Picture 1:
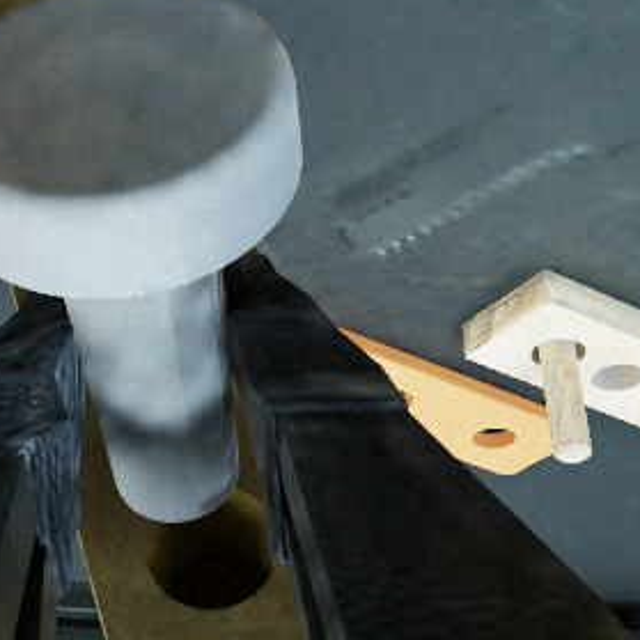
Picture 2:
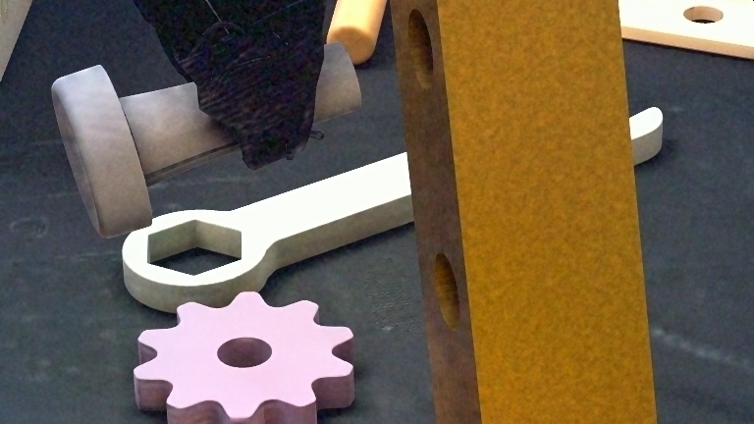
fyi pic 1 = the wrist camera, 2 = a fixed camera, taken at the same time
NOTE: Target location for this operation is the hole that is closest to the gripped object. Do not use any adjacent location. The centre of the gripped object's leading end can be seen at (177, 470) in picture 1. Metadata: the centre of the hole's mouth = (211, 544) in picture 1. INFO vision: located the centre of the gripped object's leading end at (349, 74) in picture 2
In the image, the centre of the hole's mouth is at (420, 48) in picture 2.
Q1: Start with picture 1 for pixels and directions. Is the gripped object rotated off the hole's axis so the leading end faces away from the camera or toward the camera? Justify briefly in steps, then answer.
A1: Leading end at (177, 470)
50 mm back along its center line: (114, 130)
If it were straight, that would be at (122, 194)
The difference has a component of 68.0 px away from the camera
At about 8.91 px/mm, that's 68.0 / 8.91 = 7.6 mm
Its rear end leans asin(7.6 / 50) = 9° that way, so its leading end points toward the camera
Answer: Toward

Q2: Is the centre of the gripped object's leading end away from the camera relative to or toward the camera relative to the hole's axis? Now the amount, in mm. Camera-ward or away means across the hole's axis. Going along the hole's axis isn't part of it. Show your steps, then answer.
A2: Picture 1: leading end at (177, 470), hole at (211, 544)
Picture 2: leading end at (349, 74), hole at (420, 48)
Let g be the gap along the axis, d the offset away from picture 1's camera, and s the offset to the right in picture 1
s ≈ -2.3 mm
In picture 1 it looks 8.4 mm out along the axis: 0.42 g + 0.91 d + 0.01 s = 8.4
In picture 2 it looks 14.4 mm out along the axis: 0.96 g + 0.08 d + 0.26 s = 14.4
Solving: g = 15.4 mm, d = 2.1 mm
Answer: Away, 2.1 mm

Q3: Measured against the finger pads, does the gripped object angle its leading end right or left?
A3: Right
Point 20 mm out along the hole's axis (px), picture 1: (197, 465)
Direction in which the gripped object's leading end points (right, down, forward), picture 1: [0.12, 0.73, 0.67]
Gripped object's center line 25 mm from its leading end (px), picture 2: (228, 113)
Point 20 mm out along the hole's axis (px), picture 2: (322, 64)
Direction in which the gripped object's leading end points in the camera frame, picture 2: [0.93, -0.30, 0.19]
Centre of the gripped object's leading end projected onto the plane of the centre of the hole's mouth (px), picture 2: (424, 62)
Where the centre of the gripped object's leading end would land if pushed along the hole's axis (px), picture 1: (189, 530)

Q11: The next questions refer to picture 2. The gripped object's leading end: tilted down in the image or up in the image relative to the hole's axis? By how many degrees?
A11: Up, 8°

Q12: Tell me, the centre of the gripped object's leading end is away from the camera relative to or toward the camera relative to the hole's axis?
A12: Toward

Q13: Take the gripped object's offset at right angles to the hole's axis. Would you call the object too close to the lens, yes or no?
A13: Yes
